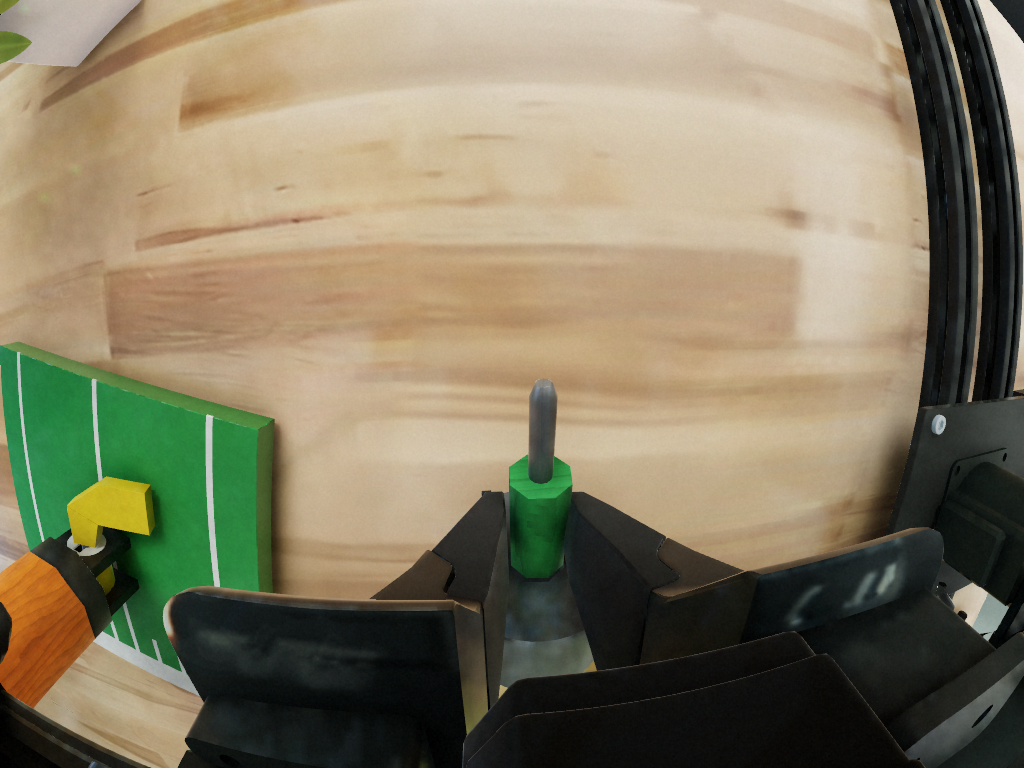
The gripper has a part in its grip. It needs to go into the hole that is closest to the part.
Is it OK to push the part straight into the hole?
Yes. It's lined up and straight, so guide it straight in.
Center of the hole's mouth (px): (535, 557)
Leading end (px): (536, 557)
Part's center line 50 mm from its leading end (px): (543, 400)
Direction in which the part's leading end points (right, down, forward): [0.01, 0.82, 0.57]
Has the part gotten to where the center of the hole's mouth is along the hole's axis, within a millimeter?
Yes
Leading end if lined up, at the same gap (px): (535, 556)
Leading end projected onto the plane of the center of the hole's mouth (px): (536, 558)
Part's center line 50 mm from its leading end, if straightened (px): (544, 406)
